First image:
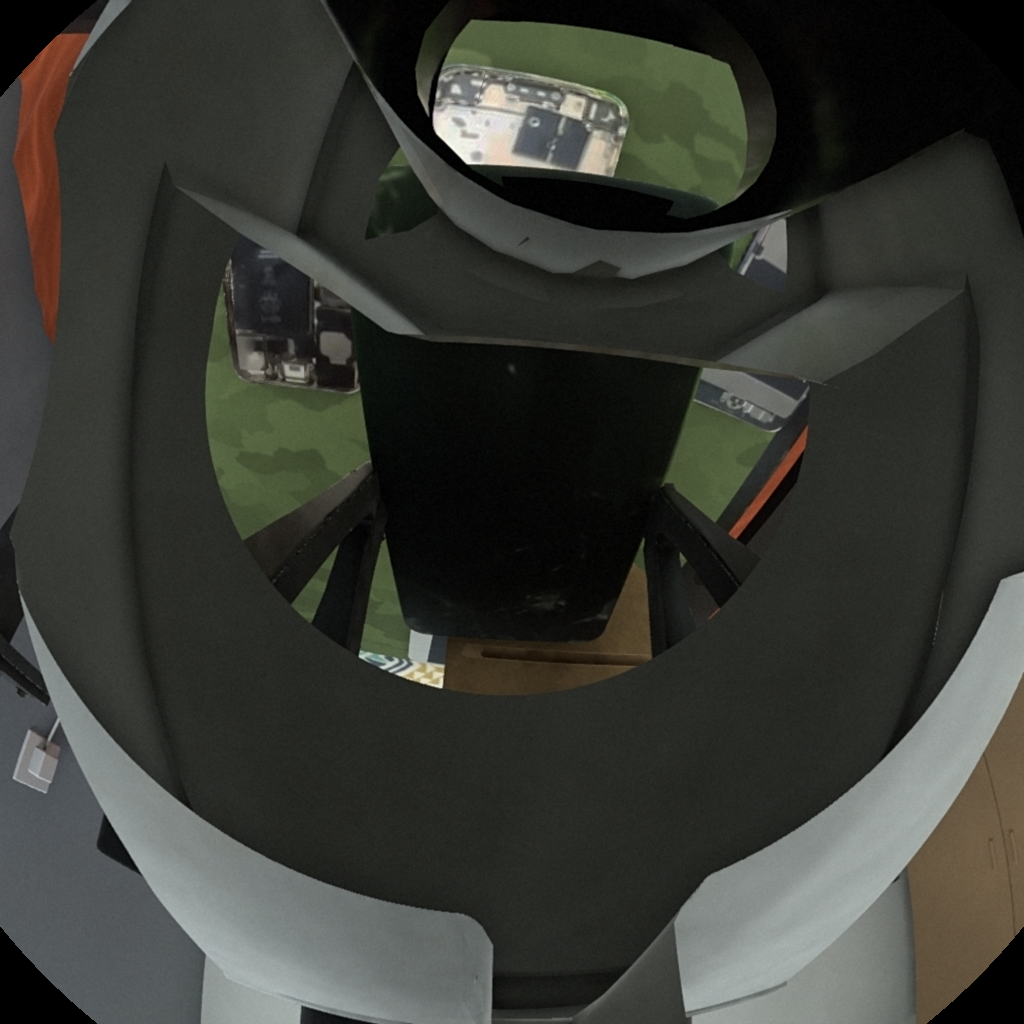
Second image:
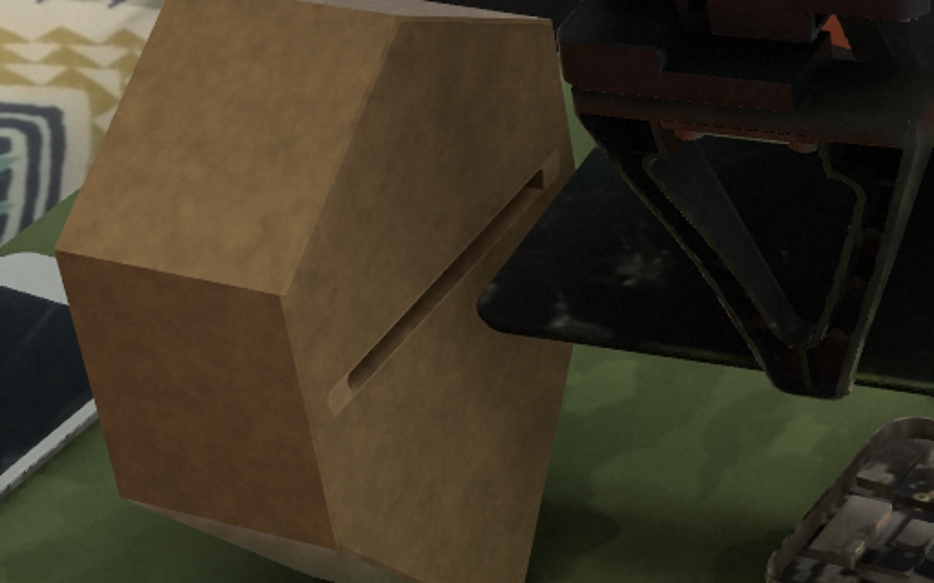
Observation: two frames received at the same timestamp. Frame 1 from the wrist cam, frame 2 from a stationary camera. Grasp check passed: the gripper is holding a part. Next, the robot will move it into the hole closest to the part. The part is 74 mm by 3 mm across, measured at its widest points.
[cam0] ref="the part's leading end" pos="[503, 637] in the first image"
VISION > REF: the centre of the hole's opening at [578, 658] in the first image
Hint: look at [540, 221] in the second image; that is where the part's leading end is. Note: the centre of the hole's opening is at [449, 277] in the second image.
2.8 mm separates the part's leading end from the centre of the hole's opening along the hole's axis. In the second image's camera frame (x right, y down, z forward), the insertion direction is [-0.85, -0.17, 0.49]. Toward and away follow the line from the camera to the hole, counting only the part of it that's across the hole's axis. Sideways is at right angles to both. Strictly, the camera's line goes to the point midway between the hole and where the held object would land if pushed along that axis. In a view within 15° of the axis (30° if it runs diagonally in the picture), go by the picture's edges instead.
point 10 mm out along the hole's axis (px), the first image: [585, 646]
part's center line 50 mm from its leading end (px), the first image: [511, 553]
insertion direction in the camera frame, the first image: [-0.15, 0.70, 0.70]
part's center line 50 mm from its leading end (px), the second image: [771, 252]
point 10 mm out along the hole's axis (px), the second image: [493, 286]
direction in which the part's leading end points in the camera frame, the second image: [-0.89, -0.13, 0.43]
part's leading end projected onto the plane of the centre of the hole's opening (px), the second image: [528, 219]
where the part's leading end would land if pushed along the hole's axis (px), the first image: [502, 641]
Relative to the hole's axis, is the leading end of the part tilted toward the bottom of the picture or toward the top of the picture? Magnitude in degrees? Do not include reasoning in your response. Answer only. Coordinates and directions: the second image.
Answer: down, 3 degrees
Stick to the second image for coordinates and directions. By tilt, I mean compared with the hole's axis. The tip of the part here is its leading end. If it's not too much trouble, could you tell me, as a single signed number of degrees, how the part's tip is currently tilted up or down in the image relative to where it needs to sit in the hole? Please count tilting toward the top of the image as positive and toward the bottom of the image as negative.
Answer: -3°
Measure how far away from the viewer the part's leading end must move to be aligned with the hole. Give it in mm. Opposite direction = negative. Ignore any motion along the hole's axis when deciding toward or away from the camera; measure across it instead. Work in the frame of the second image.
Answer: -26.9
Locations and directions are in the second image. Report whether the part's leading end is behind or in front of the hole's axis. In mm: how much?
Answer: behind, 26.9 mm
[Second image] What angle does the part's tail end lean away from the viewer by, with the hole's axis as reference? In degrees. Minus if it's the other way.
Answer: 4
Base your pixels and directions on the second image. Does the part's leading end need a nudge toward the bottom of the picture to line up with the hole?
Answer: yes
